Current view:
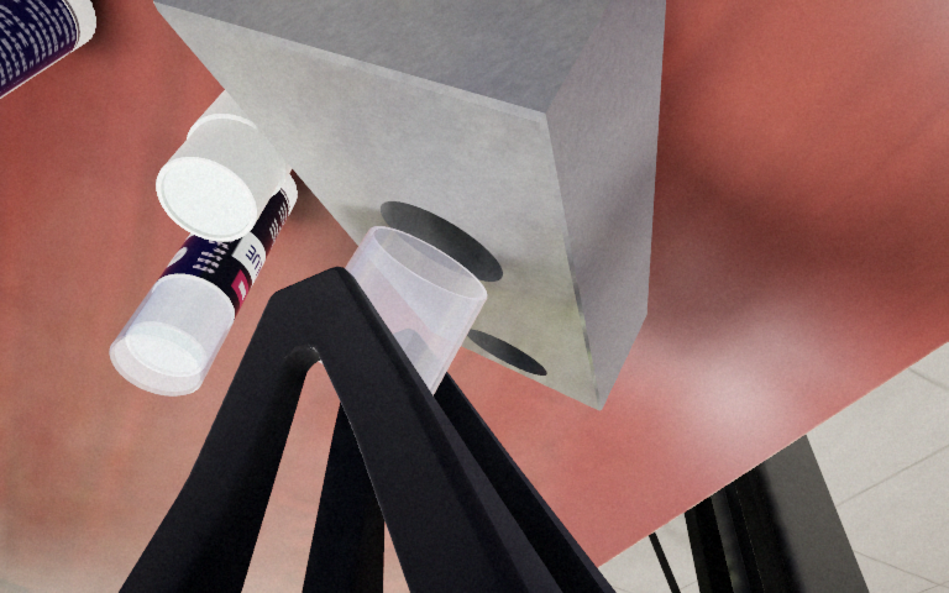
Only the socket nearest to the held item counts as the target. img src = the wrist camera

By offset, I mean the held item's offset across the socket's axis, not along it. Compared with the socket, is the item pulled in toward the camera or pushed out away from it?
Pushed out
